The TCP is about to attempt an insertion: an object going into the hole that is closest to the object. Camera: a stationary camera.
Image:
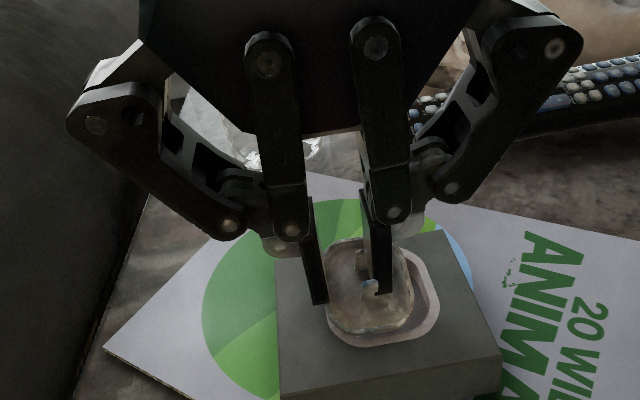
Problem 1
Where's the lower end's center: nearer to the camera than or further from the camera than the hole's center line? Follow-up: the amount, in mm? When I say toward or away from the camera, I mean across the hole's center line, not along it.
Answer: 2 mm nearer

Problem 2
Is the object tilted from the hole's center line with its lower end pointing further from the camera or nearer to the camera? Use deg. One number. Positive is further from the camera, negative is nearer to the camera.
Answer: 20

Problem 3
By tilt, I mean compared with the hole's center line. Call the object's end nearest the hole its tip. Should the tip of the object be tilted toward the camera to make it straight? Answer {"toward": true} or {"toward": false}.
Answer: {"toward": true}

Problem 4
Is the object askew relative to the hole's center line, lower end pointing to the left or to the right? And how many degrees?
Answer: 5° left

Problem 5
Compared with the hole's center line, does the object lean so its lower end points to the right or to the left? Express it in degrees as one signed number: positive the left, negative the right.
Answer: 5

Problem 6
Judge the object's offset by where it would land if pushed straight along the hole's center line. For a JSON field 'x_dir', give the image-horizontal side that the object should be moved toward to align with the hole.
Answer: right

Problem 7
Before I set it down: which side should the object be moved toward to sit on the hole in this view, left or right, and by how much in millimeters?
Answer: Right, 4 millimeters
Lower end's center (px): x=365, y=284
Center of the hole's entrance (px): x=378, y=291
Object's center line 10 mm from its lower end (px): x=366, y=273
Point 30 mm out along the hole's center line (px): x=371, y=236
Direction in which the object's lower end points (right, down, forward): [0.05, 0.55, 0.83]
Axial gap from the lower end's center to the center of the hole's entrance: 7 mm
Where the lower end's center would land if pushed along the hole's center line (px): x=367, y=296
